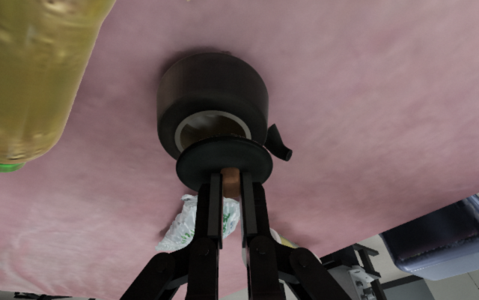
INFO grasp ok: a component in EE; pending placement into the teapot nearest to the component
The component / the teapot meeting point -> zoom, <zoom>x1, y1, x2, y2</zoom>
<zoom>140, 50, 300, 210</zoom>
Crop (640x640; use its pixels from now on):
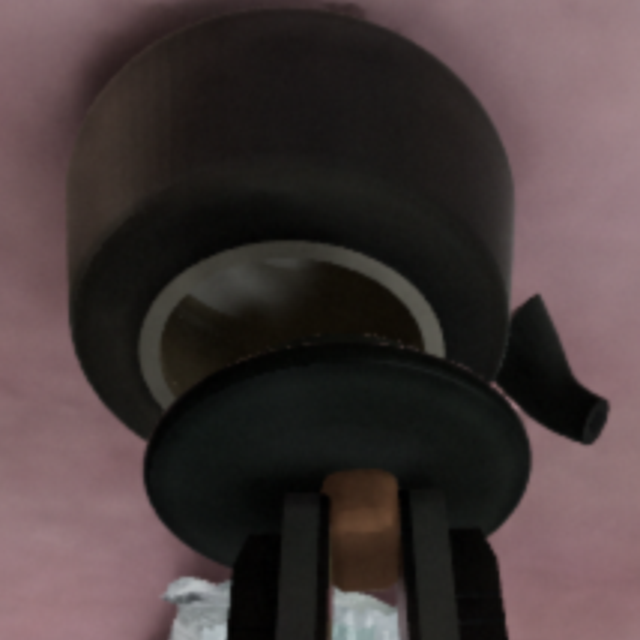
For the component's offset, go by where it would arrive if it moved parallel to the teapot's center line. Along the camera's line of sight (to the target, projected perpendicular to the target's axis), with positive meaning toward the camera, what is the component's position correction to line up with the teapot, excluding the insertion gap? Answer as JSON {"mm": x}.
{"mm": -12.4}
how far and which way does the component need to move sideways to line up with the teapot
7.8 mm left
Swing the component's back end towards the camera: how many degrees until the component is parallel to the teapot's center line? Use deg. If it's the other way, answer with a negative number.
3
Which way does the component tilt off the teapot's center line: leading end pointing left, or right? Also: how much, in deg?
0 deg
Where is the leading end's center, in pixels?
(338,422)
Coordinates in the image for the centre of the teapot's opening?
(293,364)
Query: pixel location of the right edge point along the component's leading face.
(464,420)
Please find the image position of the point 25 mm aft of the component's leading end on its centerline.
(342,553)
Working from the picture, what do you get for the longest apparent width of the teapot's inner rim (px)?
266 px
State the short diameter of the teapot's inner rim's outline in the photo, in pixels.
189 px
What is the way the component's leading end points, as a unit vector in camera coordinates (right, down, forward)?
[-0.07, -0.76, 0.65]
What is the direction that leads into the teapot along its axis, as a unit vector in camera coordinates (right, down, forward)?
[-0.06, -0.72, 0.69]
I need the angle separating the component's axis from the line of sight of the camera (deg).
51 deg
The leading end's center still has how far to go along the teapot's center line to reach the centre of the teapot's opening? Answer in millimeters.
26.3 mm
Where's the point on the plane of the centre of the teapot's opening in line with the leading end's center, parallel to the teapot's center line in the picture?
(335,315)
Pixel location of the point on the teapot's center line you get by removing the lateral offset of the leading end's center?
(292,470)
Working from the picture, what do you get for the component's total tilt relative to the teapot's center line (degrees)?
3 deg
